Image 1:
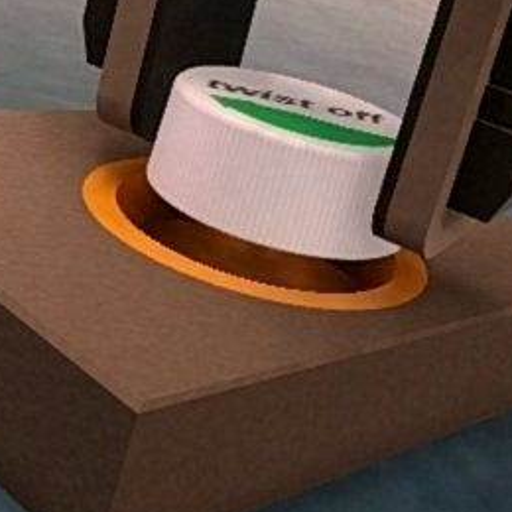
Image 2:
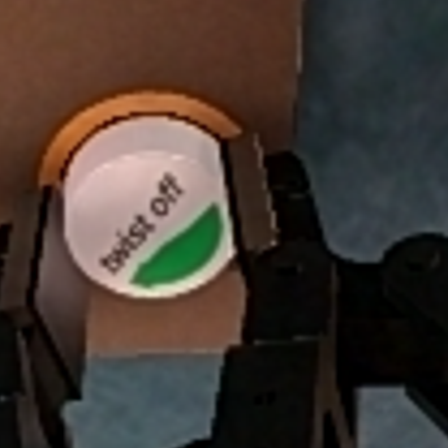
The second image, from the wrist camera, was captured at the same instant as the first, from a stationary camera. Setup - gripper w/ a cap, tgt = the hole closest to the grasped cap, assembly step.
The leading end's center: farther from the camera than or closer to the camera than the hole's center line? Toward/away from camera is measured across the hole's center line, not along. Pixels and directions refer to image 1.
Farther

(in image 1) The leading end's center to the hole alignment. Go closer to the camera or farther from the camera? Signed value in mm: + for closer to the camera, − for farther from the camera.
2

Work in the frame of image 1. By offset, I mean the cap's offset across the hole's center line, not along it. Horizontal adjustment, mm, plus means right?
-1 mm

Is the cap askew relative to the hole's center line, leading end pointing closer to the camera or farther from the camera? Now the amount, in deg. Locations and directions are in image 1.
0°

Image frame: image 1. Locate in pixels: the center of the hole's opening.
[259, 225]

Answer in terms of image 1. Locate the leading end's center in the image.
[278, 201]

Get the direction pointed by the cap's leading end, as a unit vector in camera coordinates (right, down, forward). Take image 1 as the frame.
[-0.28, 0.93, 0.22]

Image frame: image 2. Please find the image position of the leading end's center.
[151, 192]

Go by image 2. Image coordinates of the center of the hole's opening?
[150, 192]

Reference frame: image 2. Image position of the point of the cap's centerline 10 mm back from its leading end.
[152, 222]

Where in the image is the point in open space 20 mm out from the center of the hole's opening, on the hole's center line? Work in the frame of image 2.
[152, 253]

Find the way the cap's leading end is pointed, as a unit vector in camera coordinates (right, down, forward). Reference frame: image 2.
[-0.03, -0.56, 0.83]

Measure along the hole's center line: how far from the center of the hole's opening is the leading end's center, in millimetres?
3 mm

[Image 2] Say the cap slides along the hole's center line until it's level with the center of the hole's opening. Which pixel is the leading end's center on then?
[151, 183]

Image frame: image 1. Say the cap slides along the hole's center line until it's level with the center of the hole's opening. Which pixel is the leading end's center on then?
[271, 225]
